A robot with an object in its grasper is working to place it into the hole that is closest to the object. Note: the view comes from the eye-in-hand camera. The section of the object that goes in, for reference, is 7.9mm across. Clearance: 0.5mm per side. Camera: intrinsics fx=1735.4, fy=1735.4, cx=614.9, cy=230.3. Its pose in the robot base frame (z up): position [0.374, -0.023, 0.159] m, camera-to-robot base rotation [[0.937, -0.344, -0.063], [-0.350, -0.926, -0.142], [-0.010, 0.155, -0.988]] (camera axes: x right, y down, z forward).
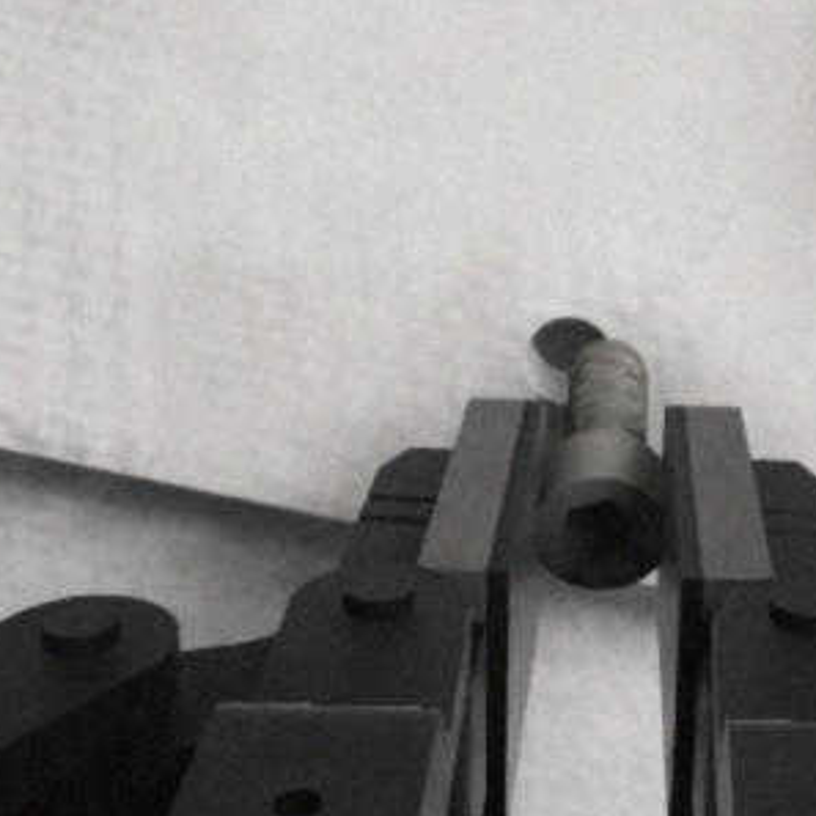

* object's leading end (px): [609, 372]
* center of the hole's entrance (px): [568, 361]
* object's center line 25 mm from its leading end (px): [601, 516]
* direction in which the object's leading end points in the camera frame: [0.03, -0.44, 0.90]
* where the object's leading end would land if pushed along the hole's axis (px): [609, 366]
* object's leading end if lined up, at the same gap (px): [567, 367]

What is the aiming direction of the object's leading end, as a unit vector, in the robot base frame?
[0.12, 0.27, -0.96]

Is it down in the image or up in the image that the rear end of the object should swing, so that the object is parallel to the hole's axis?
up

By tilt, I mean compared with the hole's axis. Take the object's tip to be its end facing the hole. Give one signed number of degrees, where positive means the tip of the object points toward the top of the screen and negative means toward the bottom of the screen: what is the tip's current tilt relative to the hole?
17

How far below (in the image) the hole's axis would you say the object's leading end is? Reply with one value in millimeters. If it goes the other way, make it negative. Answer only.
+0.5

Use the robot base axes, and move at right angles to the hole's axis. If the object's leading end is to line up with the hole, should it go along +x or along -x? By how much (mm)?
-x, 3.8 mm

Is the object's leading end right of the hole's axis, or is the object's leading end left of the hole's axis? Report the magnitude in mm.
right, 4.3 mm

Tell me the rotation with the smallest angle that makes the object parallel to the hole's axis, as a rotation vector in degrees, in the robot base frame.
[-16, 7, 0]
